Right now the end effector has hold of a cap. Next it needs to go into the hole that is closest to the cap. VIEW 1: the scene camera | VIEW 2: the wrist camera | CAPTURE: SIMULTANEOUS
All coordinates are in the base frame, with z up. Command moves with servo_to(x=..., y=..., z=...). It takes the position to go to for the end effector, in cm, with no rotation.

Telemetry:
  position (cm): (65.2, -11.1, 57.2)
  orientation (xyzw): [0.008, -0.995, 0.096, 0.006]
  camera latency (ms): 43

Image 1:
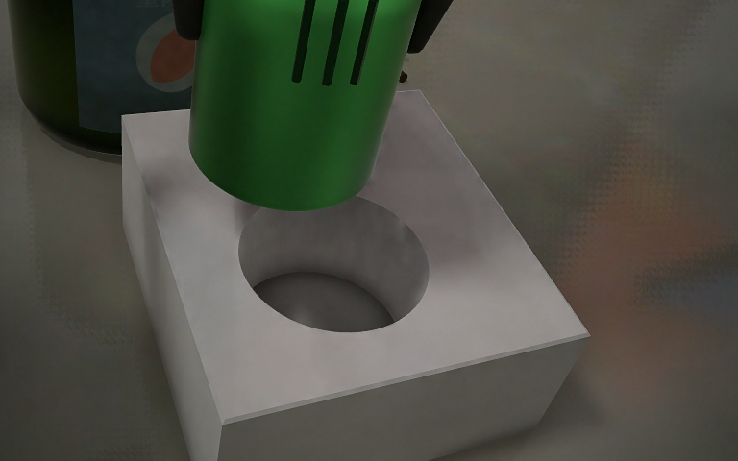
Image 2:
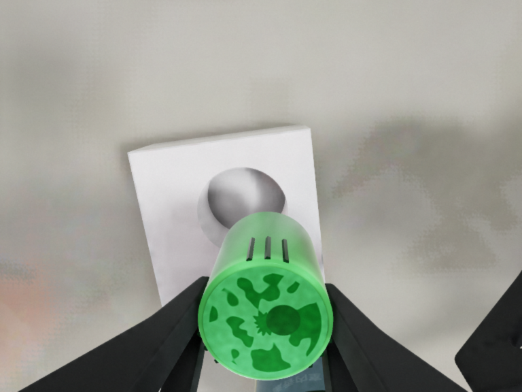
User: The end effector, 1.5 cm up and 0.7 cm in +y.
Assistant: servo_to(x=65.2, y=-10.4, z=58.7)
